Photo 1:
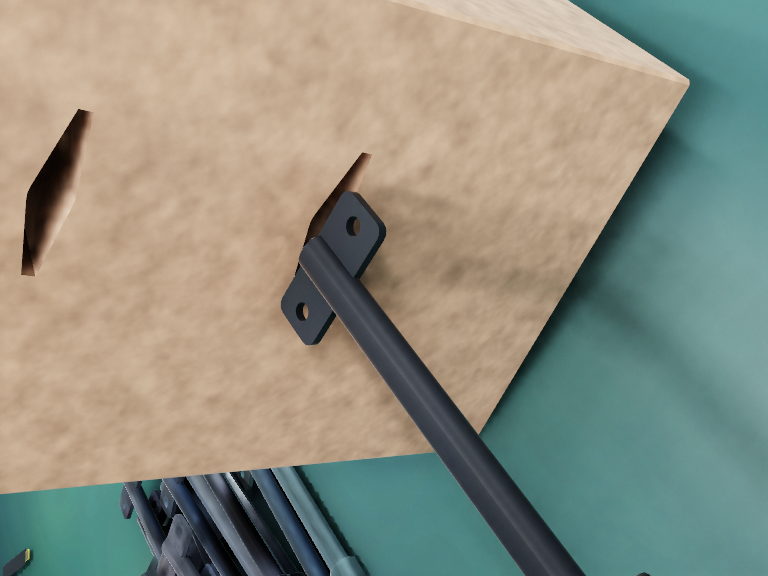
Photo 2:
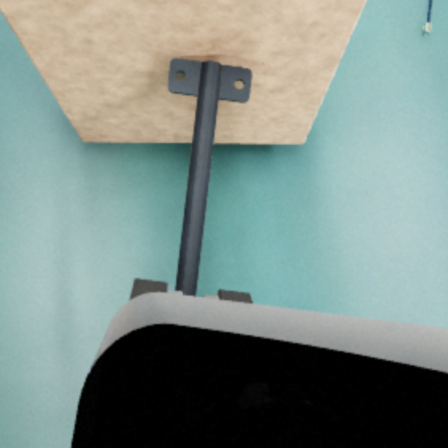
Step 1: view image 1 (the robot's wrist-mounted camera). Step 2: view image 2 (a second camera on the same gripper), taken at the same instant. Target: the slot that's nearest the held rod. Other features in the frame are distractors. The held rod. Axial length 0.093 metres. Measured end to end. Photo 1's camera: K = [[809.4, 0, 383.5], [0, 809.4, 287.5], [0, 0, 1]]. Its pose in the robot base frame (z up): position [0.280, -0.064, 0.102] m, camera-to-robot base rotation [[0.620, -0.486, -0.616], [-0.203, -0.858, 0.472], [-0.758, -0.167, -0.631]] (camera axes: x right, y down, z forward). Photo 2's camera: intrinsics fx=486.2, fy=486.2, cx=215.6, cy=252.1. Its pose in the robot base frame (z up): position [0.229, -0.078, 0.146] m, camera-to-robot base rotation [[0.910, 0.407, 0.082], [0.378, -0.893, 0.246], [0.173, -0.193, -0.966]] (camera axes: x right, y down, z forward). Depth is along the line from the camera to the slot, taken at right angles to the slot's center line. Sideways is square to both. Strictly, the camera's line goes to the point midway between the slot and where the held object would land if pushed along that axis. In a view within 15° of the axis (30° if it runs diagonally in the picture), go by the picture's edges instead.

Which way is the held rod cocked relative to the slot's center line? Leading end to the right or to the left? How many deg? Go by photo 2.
Right, 6°

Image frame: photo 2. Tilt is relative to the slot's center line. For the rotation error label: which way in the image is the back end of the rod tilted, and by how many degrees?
Left, 6°

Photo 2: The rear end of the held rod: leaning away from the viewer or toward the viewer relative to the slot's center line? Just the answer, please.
Away

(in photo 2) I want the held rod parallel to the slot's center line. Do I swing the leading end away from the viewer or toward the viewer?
Away

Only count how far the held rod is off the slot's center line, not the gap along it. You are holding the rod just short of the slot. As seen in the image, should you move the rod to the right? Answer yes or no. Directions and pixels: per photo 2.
Yes

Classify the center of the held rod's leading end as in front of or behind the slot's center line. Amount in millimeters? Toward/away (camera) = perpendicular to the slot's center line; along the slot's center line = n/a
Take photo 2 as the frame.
In front, 2 mm

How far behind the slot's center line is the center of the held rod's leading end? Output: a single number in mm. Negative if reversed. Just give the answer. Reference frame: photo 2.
-2
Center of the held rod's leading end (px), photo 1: (311, 248)
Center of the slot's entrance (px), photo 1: (327, 222)
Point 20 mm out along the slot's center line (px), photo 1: (402, 335)
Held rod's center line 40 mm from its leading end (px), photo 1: (530, 543)
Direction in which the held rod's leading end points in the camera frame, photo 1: [-0.54, -0.69, 0.49]
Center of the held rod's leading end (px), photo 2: (211, 63)
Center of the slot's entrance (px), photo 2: (222, 60)
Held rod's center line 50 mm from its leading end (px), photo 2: (185, 290)
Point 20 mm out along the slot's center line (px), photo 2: (221, 143)
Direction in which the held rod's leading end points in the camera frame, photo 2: [0.11, -0.99, 0.00]
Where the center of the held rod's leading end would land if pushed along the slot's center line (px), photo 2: (212, 54)
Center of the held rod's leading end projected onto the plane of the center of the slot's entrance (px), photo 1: (305, 238)

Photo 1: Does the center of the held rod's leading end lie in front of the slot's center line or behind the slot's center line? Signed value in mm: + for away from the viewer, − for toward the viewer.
0

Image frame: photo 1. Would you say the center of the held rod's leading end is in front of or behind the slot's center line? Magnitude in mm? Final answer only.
0 mm
